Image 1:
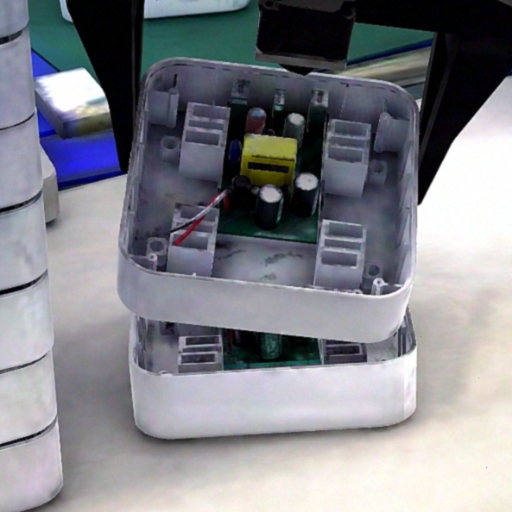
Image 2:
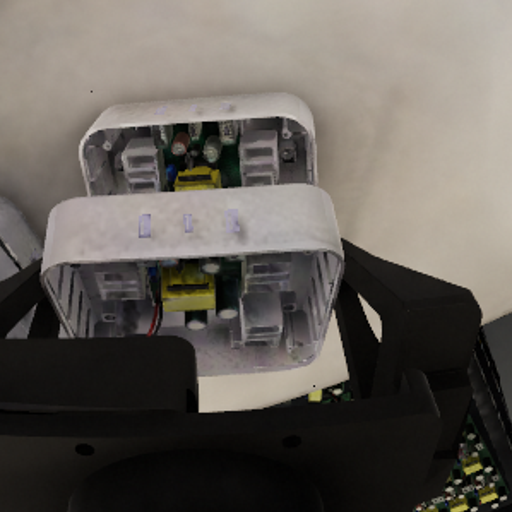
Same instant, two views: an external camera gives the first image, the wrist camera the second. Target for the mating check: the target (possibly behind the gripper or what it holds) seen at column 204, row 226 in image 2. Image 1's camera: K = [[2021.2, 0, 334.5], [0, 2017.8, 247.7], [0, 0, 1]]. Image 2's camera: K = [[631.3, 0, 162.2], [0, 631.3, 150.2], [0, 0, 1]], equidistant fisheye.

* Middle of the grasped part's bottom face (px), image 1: (267,220)
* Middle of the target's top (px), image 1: (268,299)
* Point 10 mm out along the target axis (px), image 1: (267,273)
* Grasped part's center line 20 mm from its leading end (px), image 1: (273,181)
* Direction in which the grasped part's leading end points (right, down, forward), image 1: [-0.12, 0.62, 0.77]
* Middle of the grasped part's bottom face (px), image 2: (195,268)
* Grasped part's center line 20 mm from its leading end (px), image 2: (197,317)
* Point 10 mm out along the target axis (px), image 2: (200,239)
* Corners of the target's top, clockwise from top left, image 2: (71,126), (314,109), (322,314), (115,316)
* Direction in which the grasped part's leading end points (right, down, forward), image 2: [0.00, -0.74, 0.67]
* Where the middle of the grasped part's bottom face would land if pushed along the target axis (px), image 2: (206,226)
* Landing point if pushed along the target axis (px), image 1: (271,299)

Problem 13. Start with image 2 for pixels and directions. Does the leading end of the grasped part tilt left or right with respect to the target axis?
Left

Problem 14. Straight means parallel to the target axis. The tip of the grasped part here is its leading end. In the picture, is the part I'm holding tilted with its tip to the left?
Yes

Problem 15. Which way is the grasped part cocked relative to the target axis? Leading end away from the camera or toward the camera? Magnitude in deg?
Toward, 21°

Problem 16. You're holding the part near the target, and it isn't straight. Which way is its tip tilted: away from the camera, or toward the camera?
toward

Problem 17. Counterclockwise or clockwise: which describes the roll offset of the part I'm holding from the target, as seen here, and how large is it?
Clockwise, 6°.

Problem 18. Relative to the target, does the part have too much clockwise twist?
Yes.

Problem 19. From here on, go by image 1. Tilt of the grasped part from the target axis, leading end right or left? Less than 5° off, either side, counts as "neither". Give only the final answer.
Left

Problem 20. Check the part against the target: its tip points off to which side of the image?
Left
